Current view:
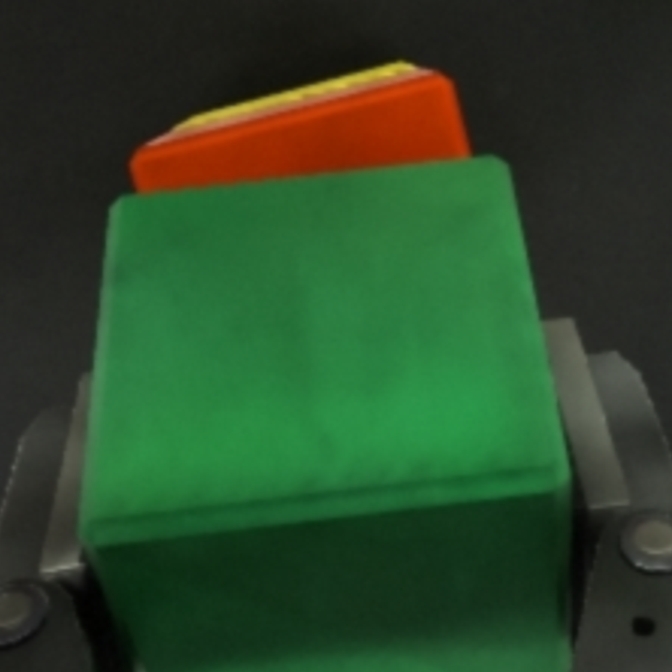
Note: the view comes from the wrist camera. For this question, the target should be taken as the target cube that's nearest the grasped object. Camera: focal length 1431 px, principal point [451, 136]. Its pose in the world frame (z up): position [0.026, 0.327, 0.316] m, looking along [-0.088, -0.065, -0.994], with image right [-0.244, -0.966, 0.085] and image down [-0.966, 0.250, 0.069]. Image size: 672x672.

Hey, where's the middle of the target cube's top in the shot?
[330, 270]
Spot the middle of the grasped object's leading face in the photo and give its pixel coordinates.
[330, 298]
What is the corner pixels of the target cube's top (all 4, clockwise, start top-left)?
[129, 155], [447, 74], [525, 382], [214, 466]
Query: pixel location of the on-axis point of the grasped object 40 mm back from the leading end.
[344, 556]
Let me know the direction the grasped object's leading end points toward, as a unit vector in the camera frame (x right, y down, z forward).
[-0.10, -0.66, 0.74]
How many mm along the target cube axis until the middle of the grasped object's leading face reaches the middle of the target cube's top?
Unclear when looking along the axis: about 6 to 29 mm. A side view would settle it.
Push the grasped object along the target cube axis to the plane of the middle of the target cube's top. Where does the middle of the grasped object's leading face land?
[330, 273]
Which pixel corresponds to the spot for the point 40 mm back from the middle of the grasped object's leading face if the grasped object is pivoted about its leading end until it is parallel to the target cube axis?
[331, 365]
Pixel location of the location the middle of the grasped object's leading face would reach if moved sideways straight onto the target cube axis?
[330, 295]
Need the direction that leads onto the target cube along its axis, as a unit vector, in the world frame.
[0.00, 0.00, -1.00]
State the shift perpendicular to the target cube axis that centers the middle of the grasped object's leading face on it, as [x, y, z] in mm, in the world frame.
[0.4, -0.1, 0.0]
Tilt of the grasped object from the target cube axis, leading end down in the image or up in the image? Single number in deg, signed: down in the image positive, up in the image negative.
-37
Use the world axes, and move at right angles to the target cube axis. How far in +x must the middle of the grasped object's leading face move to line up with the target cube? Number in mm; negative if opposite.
0.4
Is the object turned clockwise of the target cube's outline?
Yes.
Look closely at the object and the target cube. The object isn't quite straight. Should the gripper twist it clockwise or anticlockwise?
anticlockwise
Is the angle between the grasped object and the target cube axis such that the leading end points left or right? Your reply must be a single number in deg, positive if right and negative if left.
-2
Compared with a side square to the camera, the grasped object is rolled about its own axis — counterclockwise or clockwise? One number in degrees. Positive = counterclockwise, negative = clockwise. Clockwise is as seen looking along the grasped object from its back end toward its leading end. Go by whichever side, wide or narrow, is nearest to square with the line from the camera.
4
